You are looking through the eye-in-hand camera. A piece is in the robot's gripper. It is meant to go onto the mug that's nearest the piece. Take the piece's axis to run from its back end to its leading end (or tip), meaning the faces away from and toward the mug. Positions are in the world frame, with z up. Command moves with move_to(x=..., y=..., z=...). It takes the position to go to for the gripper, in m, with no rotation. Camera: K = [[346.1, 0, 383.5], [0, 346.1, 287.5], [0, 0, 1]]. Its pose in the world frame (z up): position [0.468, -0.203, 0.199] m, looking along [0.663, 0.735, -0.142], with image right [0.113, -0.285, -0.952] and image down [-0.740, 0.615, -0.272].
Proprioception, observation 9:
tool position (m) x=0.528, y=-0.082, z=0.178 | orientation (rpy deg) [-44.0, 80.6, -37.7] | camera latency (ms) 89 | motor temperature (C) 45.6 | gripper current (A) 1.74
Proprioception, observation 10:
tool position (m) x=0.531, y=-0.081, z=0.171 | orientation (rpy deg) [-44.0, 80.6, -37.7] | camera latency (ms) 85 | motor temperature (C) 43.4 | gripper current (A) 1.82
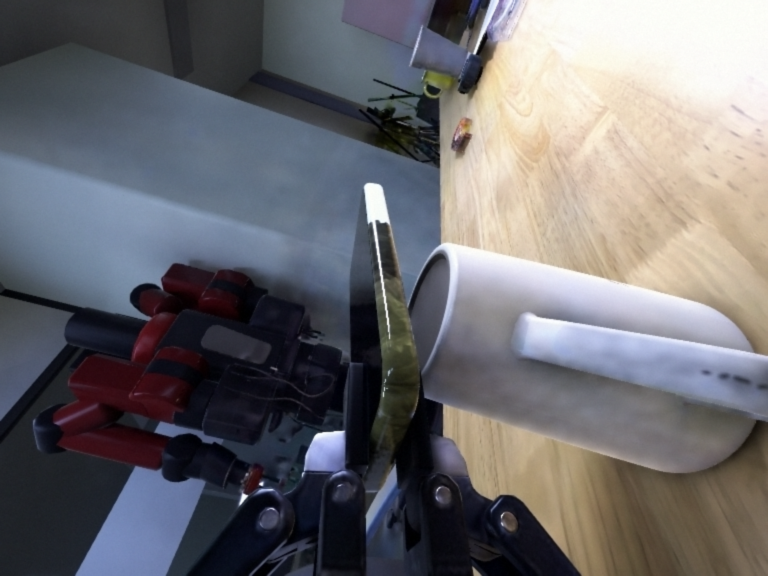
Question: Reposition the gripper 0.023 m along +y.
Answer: move_to(x=0.531, y=-0.058, z=0.171)
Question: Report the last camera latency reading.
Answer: 85 ms
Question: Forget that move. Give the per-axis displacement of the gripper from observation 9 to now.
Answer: x=0.003, y=0.001, z=-0.007
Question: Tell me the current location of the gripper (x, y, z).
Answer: x=0.531, y=-0.081, z=0.171
